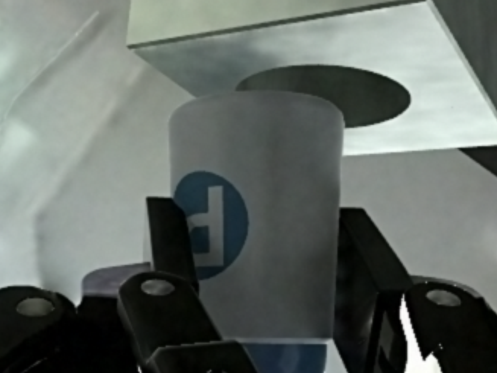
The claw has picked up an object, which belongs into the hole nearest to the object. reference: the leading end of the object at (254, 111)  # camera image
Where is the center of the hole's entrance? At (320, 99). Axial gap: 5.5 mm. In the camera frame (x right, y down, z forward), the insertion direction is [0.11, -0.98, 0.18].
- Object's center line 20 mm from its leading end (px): (254, 210)
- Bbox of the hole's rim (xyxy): [234, 64, 410, 128]
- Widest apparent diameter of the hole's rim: 177 px
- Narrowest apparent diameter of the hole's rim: 64 px
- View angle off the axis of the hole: 69°
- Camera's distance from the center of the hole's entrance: 18.3 cm
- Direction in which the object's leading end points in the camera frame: [0.01, -1.00, 0.09]
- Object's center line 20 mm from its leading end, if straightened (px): (245, 208)
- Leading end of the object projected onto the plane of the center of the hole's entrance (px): (256, 84)
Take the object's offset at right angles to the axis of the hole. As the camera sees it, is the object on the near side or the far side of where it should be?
the near side
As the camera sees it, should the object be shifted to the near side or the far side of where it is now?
the far side
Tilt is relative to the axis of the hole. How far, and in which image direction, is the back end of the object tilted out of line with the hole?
5° to the right
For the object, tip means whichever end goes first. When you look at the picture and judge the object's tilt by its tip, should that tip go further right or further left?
The tip should go further right.
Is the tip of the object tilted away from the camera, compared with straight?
No
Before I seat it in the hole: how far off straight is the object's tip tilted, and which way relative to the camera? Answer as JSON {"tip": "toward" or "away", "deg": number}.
{"tip": "toward", "deg": 5}
